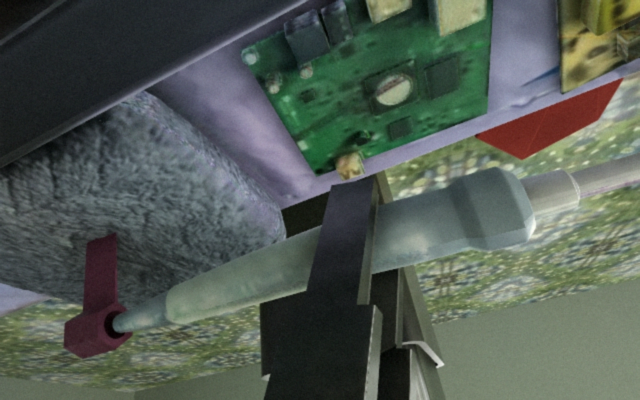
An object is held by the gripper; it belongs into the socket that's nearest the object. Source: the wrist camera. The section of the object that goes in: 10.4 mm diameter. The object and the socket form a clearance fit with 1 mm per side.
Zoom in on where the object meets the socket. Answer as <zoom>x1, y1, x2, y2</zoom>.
<zoom>100, 250, 220, 370</zoom>
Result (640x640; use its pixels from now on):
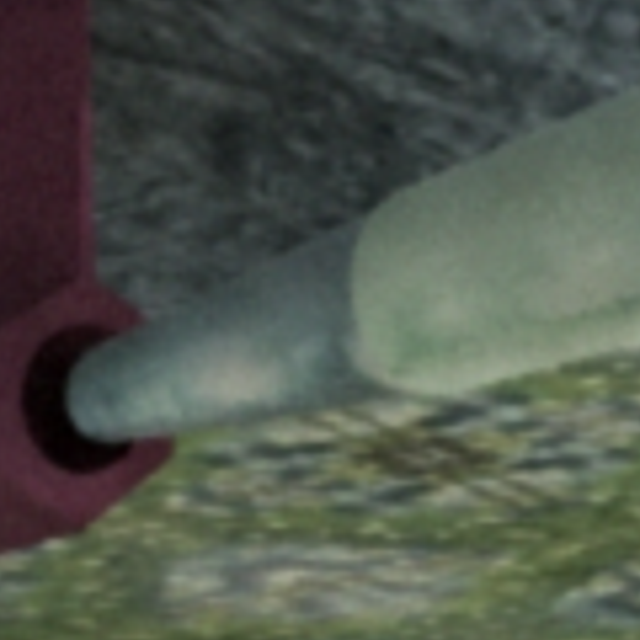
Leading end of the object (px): (107, 393)
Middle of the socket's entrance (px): (86, 397)
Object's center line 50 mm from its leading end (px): (586, 246)
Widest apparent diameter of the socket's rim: 151 px
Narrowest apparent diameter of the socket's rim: 124 px
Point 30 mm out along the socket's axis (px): (377, 308)
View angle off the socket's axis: 43°
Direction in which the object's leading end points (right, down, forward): [-0.90, 0.33, 0.30]
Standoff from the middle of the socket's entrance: 2 mm
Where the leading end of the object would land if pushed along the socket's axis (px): (87, 399)
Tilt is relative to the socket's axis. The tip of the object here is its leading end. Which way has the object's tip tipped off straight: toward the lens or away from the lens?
Away from the lens, by 4°.
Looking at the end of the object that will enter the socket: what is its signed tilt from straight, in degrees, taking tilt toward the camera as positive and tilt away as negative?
-4°
